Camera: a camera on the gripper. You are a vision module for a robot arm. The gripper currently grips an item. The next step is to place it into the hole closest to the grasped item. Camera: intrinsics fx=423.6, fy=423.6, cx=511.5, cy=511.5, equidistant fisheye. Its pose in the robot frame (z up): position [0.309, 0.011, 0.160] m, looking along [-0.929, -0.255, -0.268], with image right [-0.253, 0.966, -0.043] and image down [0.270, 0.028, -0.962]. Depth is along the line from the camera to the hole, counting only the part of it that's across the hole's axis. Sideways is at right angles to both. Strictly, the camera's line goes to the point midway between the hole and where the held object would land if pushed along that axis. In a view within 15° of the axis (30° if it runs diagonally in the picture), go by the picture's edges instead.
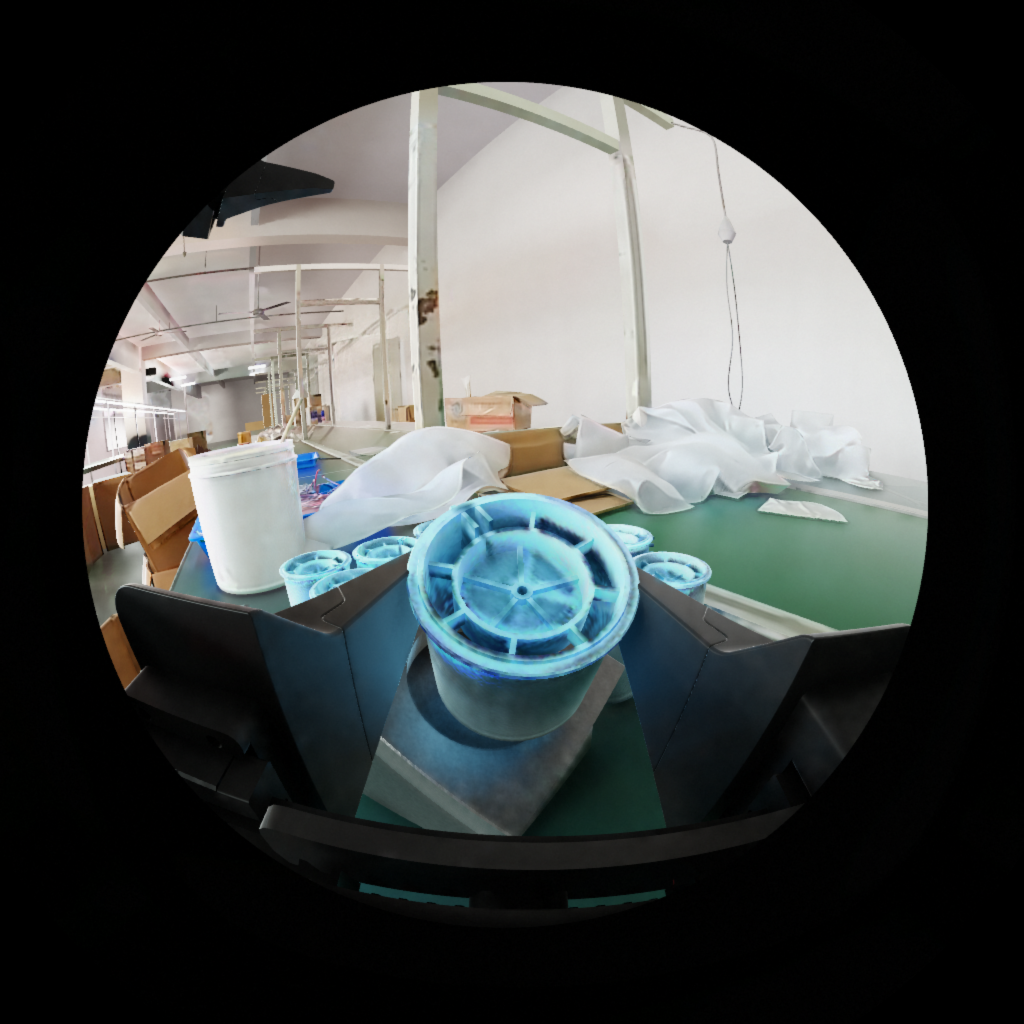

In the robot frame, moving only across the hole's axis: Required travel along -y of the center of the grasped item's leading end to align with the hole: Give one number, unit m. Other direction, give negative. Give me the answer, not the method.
0.0071
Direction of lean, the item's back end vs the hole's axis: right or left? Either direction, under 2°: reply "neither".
left
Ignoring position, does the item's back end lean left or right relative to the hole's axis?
left
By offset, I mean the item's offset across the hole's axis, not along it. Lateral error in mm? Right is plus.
7.2 mm
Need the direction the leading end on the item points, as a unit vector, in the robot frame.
[-0.41, -0.21, -0.89]
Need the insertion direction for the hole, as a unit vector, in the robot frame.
[-0.36, -0.38, -0.85]
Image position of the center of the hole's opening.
[485, 674]
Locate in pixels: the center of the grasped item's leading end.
[511, 670]
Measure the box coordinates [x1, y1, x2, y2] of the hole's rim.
[407, 610, 559, 748]
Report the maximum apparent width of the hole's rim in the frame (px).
155 px
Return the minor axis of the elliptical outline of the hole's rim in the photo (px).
135 px
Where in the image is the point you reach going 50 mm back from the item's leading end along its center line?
[523, 578]
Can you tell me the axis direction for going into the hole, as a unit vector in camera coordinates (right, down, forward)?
[-0.24, 0.71, 0.66]
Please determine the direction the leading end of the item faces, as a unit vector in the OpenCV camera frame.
[-0.06, 0.74, 0.67]
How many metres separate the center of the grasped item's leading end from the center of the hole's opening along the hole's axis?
0.0060 m
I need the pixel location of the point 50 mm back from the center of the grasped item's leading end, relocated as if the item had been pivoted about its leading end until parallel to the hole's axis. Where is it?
[561, 582]
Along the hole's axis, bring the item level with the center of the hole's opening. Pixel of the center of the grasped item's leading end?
[507, 677]
